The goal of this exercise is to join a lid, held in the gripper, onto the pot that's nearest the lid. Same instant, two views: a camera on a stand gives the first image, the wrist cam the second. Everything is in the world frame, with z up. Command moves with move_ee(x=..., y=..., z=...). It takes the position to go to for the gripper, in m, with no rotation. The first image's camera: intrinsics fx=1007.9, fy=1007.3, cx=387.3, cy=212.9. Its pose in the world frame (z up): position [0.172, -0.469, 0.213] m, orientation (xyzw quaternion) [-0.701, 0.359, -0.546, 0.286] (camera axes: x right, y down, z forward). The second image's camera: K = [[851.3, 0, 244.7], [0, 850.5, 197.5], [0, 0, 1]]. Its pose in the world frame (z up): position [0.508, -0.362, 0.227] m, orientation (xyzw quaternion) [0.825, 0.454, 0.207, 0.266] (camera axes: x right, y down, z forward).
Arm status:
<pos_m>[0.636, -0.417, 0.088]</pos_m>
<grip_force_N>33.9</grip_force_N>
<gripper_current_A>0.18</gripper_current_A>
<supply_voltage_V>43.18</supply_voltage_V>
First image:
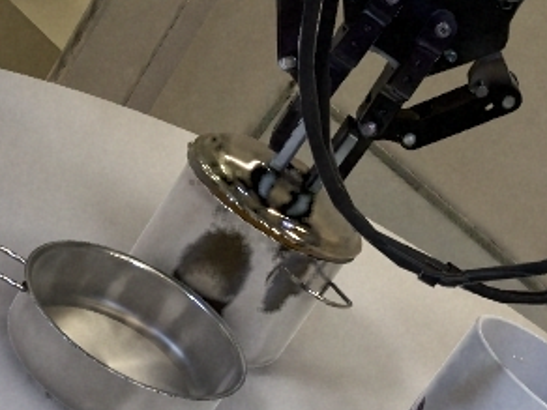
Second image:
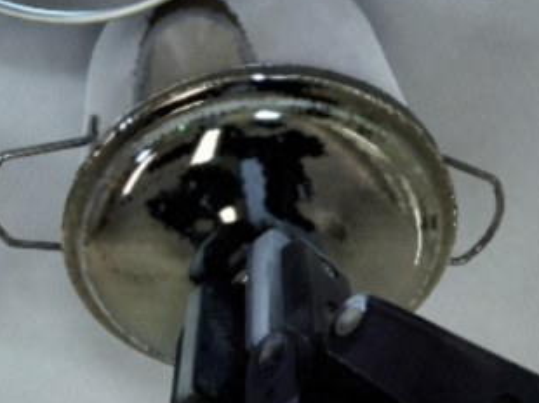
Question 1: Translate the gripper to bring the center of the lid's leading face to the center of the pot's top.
move_ee(x=0.636, y=-0.417, z=0.083)
